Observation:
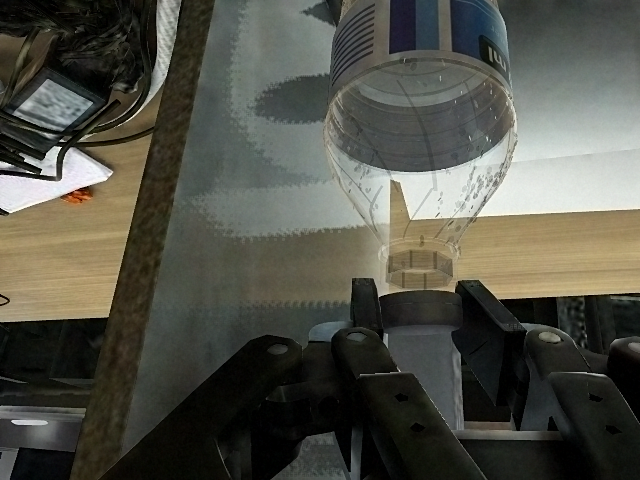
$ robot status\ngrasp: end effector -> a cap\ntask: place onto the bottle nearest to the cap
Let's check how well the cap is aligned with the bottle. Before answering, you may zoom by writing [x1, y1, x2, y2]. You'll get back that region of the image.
[360, 230, 480, 350]
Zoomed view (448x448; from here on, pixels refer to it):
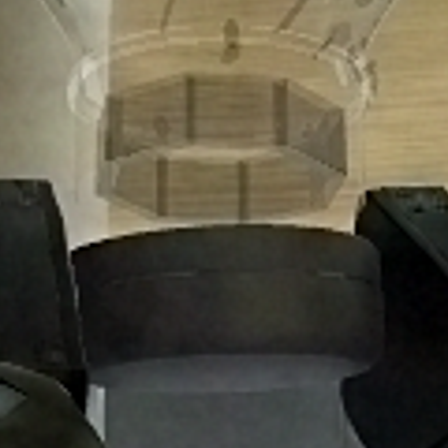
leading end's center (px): (213, 257)
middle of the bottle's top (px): (217, 186)
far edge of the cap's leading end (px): (213, 286)
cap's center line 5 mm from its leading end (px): (218, 318)
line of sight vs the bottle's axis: 69.4°
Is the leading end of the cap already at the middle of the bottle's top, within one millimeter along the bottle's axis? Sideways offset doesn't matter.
no
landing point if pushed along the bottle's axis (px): (213, 188)
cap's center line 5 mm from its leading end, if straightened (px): (214, 316)
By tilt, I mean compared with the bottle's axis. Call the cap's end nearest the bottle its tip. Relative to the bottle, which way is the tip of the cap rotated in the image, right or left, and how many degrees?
Left, 3.5 degrees
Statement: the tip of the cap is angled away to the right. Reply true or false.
false
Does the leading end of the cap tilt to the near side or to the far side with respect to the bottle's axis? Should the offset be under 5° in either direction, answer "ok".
near side
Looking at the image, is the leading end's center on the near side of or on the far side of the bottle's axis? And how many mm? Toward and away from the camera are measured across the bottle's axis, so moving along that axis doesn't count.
far side, 0.4 mm
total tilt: 8.2°
